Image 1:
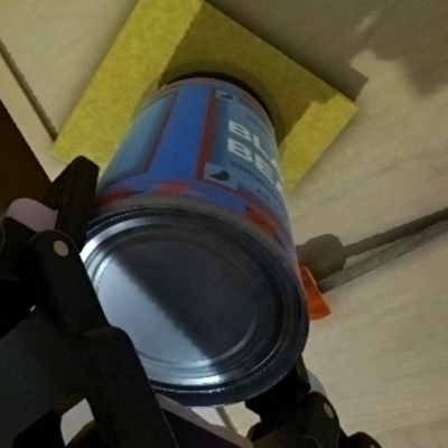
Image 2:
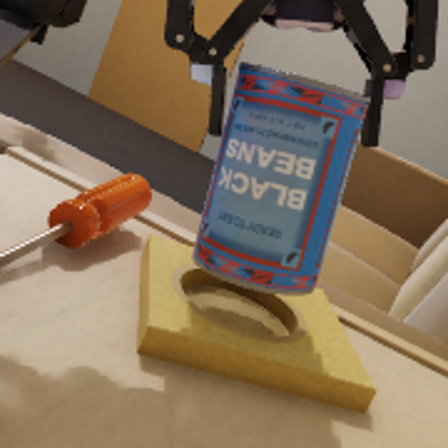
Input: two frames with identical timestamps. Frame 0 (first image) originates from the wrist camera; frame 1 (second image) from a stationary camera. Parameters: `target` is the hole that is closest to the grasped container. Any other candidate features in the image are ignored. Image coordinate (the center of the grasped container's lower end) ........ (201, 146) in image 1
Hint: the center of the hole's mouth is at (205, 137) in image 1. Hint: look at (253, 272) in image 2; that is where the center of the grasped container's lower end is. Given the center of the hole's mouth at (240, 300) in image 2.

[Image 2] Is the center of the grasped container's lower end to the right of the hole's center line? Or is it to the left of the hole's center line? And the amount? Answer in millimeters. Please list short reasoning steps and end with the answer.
Leading end at (253, 272), hole at (240, 300)
Gap along the axis ≈ 19.4 mm
Pushed straight in, it lands at (240, 300)
Its miss has a component of 0.7 px to the right
Scale that way ≈ 1.71 px/mm
Offset = 0.7 / 1.71 = 0.4 mm
Answer: right, 0.4 mm
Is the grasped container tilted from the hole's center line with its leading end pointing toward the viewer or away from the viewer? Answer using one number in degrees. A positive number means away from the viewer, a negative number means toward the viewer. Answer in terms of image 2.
-5
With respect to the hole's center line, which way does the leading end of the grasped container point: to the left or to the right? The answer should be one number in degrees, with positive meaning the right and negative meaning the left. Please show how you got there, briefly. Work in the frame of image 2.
Leading end at (253, 272)
50 mm back along its center line: (276, 189)
If it were straight, that would be at (288, 195)
The difference has a component of 13.3 px to the left
At about 1.76 px/mm, that's 13.3 / 1.76 = 7.6 mm
Its back end leans asin(7.6 / 50) = 9° that way, so its leading end points to the right
Answer: 9
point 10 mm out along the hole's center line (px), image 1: (203, 142)
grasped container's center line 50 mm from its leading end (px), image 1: (192, 198)
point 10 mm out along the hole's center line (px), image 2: (246, 285)
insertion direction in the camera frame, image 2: [-0.40, 0.89, 0.21]
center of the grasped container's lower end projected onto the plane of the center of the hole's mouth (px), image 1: (205, 137)
